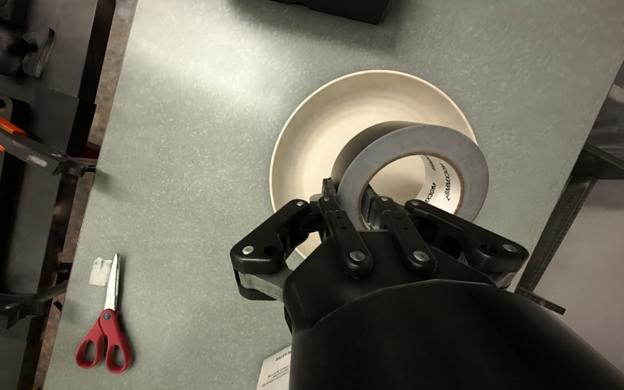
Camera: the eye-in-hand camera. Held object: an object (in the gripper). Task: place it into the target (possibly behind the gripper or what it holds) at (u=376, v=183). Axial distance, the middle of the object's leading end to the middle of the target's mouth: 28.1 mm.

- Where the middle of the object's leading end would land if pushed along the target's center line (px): (376, 180)
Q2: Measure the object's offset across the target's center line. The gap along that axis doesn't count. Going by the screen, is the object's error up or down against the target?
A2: The error is up on the screen.
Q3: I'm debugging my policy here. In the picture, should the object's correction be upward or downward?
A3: Downward
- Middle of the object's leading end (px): (386, 181)
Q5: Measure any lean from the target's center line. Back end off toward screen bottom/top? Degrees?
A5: Toward screen bottom, 18°
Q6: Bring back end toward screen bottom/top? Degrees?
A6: Toward screen top, 18°
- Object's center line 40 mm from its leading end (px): (403, 197)
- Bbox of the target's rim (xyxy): [271, 72, 478, 281]
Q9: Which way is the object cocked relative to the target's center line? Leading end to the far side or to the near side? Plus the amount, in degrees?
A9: 0 degrees
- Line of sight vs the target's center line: 20 degrees
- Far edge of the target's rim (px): (476, 192)
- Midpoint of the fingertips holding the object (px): (343, 189)
